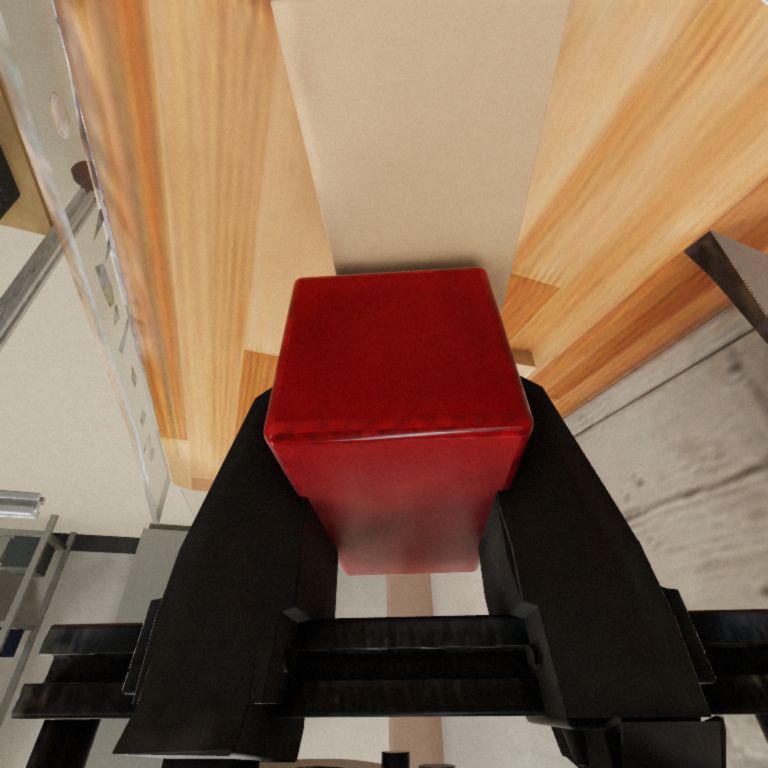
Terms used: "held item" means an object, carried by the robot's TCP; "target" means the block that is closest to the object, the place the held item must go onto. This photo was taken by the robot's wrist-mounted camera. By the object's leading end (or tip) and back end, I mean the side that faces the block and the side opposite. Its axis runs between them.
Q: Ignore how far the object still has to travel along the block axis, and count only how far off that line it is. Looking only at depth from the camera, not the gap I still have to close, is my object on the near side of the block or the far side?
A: It's on the far side.

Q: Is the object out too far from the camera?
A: Yes

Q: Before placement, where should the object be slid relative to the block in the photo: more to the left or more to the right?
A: It should be slid more to the right.

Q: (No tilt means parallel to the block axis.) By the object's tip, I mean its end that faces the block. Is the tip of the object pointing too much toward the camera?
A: No

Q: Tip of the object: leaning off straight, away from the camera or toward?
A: Away
